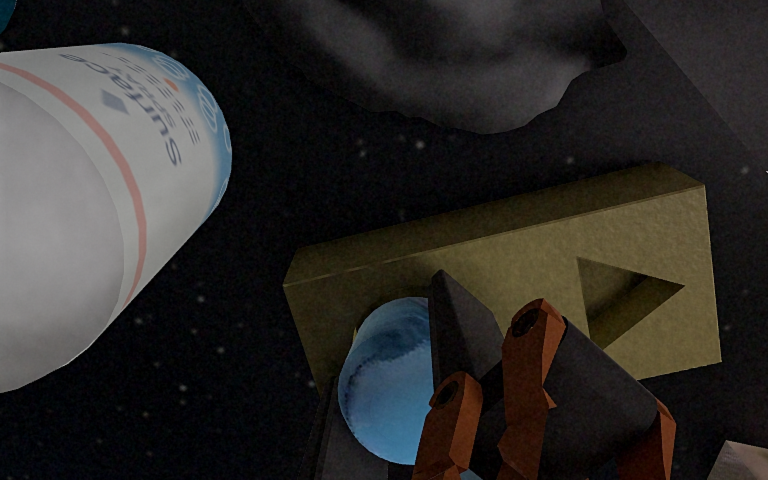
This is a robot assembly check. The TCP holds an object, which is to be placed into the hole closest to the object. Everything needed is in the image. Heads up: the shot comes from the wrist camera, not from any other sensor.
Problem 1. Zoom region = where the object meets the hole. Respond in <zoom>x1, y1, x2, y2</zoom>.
<zoom>290, 210, 530, 450</zoom>
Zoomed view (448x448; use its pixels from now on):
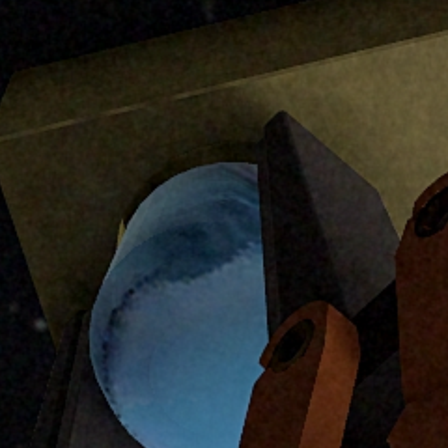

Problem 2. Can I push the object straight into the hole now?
Not yet. Swing the object's back end 7° right and 6° to the far side, pivoting on its leading end. Then slide it straight in.

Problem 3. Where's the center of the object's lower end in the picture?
(236, 275)

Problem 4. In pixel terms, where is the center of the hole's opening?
(238, 253)

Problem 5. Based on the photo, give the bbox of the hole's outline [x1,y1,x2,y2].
[117, 142, 359, 357]

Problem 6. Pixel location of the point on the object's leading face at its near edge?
(228, 161)

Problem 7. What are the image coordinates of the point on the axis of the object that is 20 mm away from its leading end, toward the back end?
(224, 333)

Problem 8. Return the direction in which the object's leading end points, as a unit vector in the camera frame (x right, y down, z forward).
[0.13, -0.24, 0.96]

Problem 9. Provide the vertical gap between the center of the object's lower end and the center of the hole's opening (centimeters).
0.76

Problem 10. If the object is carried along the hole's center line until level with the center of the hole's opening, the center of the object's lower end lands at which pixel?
(234, 253)
